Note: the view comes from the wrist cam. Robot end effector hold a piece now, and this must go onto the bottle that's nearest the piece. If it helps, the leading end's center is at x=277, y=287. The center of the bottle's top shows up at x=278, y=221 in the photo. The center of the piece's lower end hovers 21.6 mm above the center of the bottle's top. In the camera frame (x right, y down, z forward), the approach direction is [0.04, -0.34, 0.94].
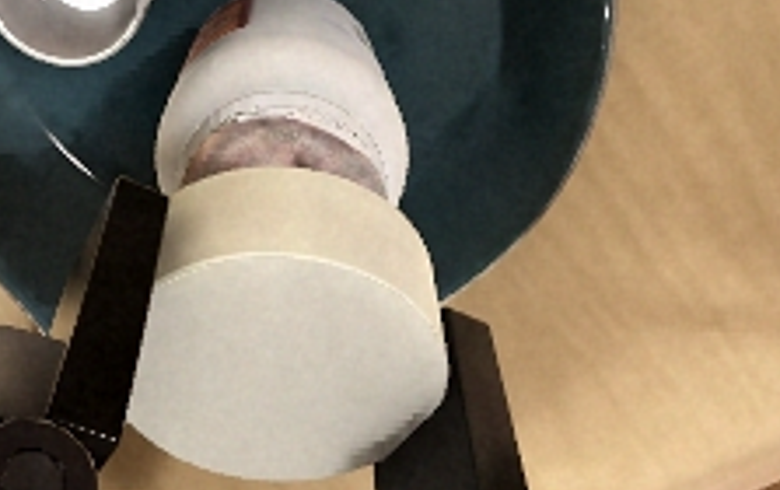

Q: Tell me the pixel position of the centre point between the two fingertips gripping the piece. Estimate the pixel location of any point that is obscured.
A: x=280, y=288

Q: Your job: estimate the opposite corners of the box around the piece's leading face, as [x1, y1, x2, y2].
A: [125, 164, 432, 386]

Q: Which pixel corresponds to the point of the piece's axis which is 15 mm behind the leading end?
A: x=274, y=372

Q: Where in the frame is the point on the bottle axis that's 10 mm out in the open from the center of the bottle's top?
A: x=277, y=250

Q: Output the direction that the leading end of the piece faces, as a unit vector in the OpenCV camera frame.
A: [0.05, -0.56, 0.83]

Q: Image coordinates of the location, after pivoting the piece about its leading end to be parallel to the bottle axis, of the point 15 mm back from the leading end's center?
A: x=276, y=350

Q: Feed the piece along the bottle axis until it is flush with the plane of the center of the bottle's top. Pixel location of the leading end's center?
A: x=277, y=219

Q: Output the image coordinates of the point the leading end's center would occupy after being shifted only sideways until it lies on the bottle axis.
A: x=277, y=289

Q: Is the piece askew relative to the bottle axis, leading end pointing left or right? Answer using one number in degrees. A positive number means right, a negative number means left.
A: +1

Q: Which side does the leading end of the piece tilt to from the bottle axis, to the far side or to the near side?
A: Near side

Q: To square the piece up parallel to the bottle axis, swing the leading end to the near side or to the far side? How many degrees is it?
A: Far side, 14 degrees
